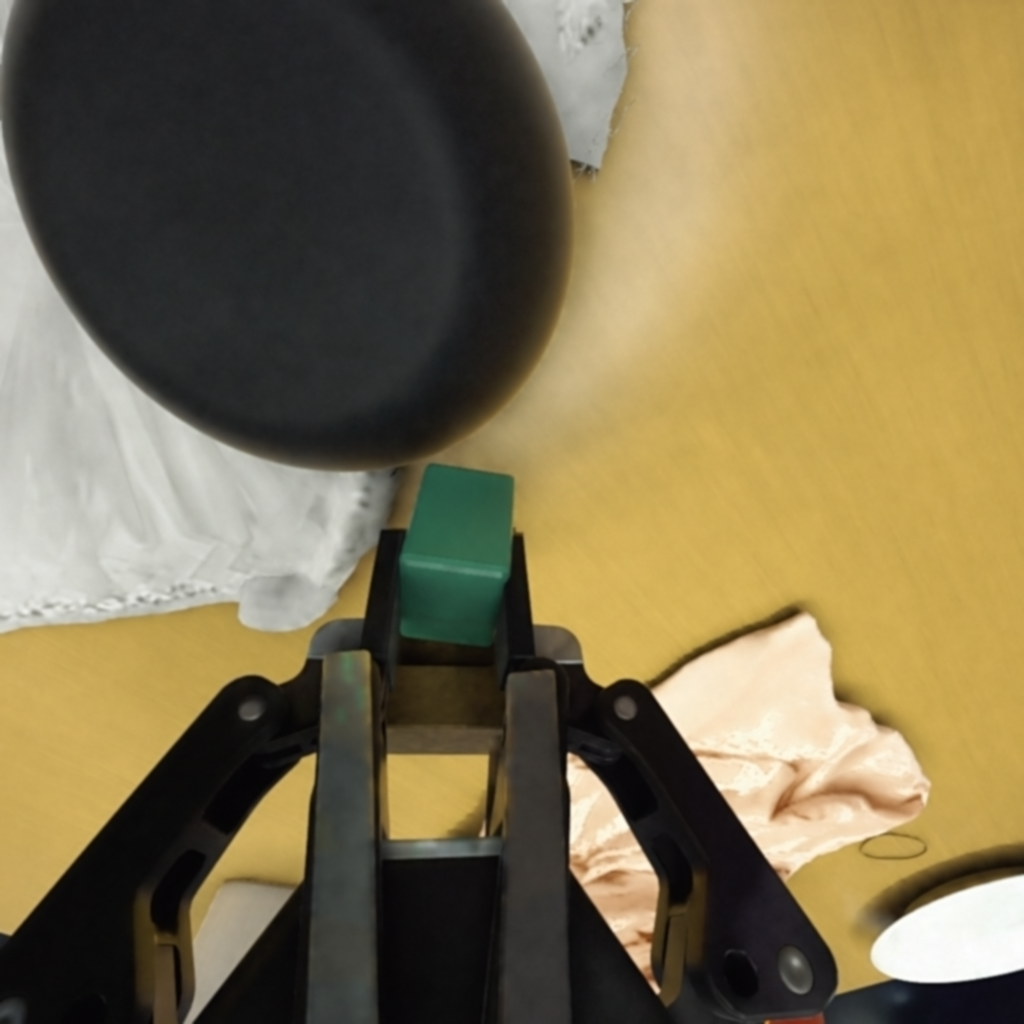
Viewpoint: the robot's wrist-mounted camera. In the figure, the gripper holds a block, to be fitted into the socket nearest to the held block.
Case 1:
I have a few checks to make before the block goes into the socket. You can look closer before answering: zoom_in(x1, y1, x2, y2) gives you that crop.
zoom_in(310, 410, 560, 660)
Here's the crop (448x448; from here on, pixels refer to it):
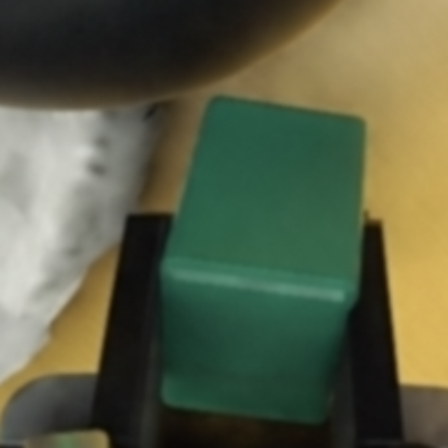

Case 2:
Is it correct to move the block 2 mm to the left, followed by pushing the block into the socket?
No. Tilt the block's tail end 6 degrees to the left and 4 degrees nearer to the camera, pivoting on its leading end. Twist it 4 degrees anticlockwise, as seen from its tail end. Then make that move, and guide it straight in.

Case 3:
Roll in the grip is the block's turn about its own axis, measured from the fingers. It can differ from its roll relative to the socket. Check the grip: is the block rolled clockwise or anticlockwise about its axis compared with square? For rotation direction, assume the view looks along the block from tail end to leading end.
Clockwise
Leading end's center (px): (259, 323)
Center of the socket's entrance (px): (248, 344)
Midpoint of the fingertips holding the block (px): (258, 252)
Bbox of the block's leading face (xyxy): [160, 234, 340, 429]
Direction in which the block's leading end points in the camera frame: [-0.16, 0.71, 0.68]
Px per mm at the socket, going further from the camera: 4.6
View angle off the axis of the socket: 31 degrees
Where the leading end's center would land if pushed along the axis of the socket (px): (259, 336)
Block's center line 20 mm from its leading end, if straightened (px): (256, 261)
